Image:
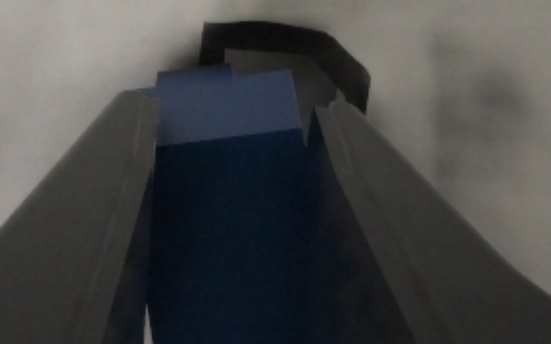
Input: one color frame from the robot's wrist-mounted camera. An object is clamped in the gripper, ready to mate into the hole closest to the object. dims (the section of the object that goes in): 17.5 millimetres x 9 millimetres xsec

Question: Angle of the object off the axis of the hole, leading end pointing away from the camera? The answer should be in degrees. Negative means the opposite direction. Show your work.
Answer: If it were straight, the object would be seen about 21° from end-on
It's seen about 18° from end-on
Its back end leans 21 - 18 = 3° towards the camera, so its leading end points away from the camera
Answer: +3
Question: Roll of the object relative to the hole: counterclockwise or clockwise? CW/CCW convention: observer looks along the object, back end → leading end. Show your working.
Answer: Across its leading end, its midline runs from (172, 177) to (284, 163)
Matched to the hole, that would run from (171, 166) to (284, 175)
So it's rolled about 12° counterclockwise
Answer: Counterclockwise
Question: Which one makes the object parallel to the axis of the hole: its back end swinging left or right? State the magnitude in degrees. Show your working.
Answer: Leading end at (228, 170)
20 mm back along its center line: (232, 262)
If it were straight, that would be at (230, 274)
The difference has a component of 2.7 px right
At about 14.66 px/mm, that's 2.7 / 14.66 = 0.2 mm
Its back end leans asin(0.2 / 20) = 1° that way, so its leading end points left
Answer: Left, 1°
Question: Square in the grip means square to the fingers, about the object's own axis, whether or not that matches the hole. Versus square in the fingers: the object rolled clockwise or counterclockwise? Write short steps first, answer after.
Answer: Across its leading end, its midline runs from (172, 177) to (284, 163)
Square in the fingers, that would run from (171, 167) to (284, 174)
So it's rolled about 11° counterclockwise
Answer: Counterclockwise
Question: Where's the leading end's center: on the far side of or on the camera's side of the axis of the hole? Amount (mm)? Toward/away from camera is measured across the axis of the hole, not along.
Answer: Camera's side, 0.3 mm
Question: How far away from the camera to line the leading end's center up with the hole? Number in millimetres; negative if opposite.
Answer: +0.3
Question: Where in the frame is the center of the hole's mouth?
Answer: (278, 163)
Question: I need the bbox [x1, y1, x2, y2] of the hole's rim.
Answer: [209, 48, 344, 271]
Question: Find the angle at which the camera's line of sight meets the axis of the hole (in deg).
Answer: 20°
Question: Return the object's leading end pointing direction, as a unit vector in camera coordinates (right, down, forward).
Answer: [0.03, -0.17, 0.99]
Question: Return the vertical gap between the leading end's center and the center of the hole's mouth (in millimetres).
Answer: 1.9 mm
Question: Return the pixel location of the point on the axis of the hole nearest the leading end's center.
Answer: (278, 171)
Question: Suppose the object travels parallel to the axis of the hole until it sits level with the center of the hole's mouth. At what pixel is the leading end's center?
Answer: (228, 162)
